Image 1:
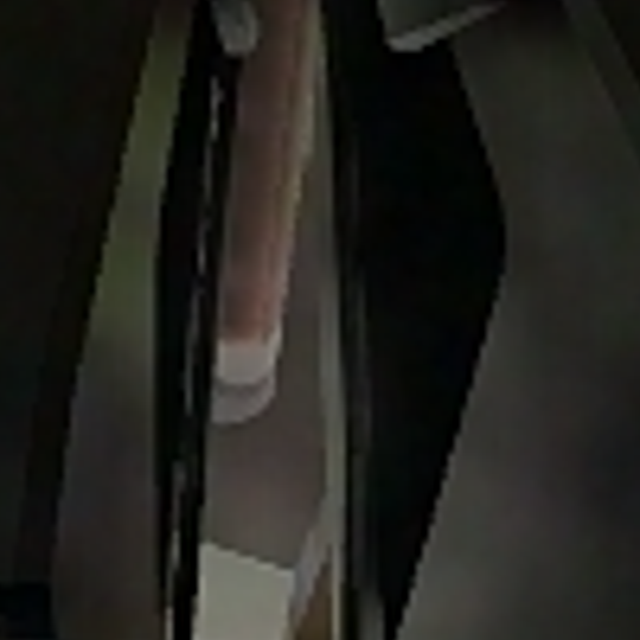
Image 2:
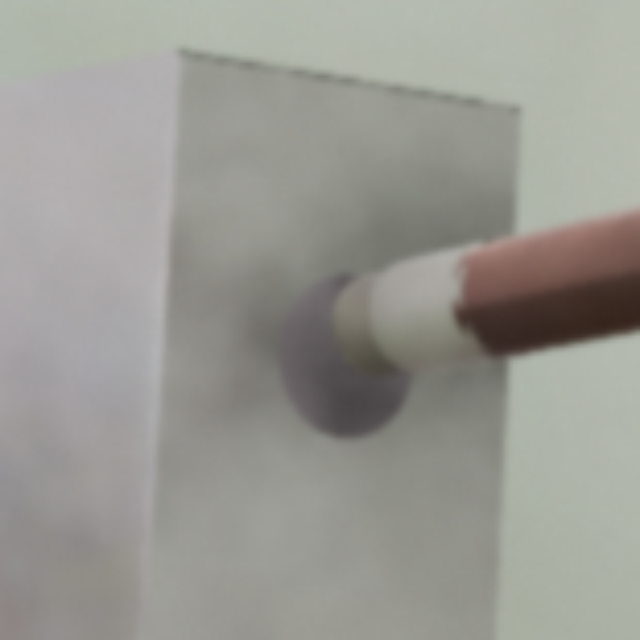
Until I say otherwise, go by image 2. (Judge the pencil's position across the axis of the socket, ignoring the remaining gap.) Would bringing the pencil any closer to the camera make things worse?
Yes
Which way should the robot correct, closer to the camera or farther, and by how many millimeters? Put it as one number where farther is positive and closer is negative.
+1.9 mm
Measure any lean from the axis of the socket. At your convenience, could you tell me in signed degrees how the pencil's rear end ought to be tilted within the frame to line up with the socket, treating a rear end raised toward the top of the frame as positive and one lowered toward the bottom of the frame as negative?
-5°
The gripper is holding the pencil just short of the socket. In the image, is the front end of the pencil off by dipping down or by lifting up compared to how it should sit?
down
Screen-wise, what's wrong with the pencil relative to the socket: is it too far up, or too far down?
It's too far up on the screen.
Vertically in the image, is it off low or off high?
High
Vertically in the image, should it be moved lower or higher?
Lower
